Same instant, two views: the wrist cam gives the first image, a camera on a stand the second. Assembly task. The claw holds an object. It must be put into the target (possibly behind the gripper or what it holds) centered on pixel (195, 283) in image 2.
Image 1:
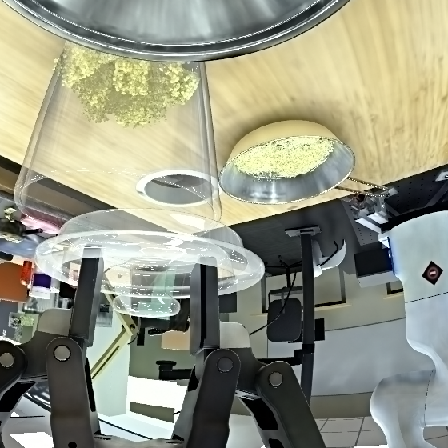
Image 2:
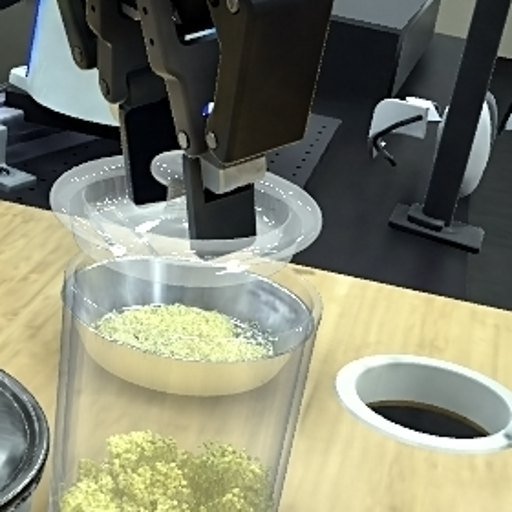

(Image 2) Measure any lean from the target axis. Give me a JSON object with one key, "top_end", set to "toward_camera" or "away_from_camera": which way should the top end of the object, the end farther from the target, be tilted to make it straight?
{"top_end": "away_from_camera"}
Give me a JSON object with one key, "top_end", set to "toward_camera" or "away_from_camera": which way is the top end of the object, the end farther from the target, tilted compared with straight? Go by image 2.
{"top_end": "toward_camera"}
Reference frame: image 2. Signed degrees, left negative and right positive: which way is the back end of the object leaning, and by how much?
-2°
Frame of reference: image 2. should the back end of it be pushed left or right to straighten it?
right
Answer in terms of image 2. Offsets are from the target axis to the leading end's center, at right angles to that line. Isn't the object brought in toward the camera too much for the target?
No
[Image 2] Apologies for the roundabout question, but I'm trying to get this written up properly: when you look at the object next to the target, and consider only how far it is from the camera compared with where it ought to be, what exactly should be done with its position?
Move it closer to the camera
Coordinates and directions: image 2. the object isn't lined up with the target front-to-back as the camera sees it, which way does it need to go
forward, toward the camera
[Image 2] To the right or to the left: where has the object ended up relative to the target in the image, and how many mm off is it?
To the left, 5.8 mm
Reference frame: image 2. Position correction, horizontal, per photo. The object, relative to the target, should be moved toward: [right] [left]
Right
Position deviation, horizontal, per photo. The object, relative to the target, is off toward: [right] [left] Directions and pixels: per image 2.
Left
